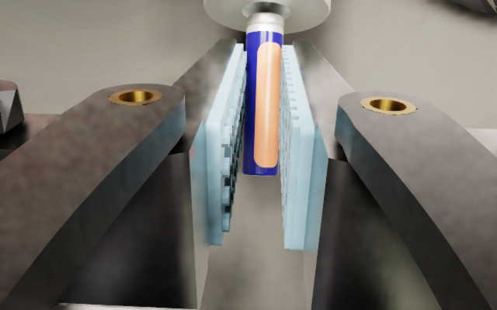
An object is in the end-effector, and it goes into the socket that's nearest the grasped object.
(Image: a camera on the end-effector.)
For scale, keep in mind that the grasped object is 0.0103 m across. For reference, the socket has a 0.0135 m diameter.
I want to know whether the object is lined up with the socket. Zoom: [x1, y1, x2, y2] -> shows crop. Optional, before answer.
[190, 0, 370, 180]
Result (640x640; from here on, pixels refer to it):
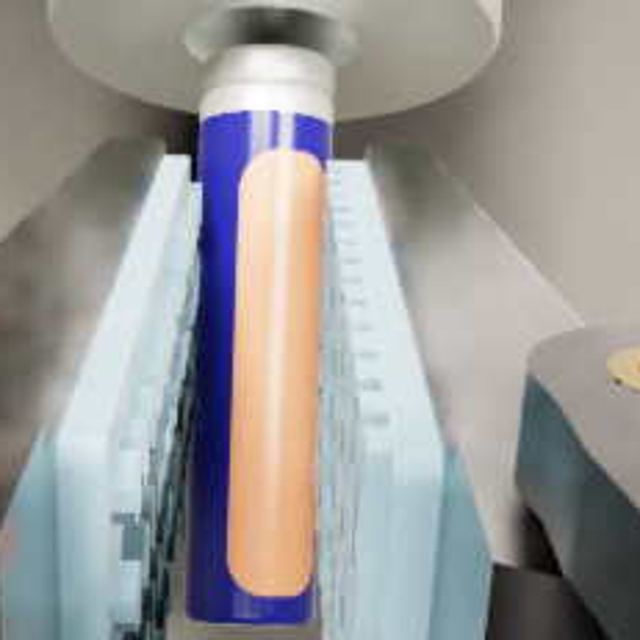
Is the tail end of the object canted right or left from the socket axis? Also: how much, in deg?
Right, 1.3°
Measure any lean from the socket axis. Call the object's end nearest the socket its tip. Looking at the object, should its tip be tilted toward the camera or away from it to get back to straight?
away
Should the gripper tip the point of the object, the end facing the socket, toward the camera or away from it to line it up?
Away from it
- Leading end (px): x=268, y=50
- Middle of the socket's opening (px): x=271, y=44
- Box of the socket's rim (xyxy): [184, 6, 359, 78]
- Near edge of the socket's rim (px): x=273, y=6
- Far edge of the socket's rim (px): x=269, y=78
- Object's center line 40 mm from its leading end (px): x=250, y=565
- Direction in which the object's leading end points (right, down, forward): [0.03, -1.00, -0.03]
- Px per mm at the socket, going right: 13.0
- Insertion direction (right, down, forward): [0.06, -1.00, 0.06]
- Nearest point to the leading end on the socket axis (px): x=271, y=50
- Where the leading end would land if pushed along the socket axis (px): x=268, y=44
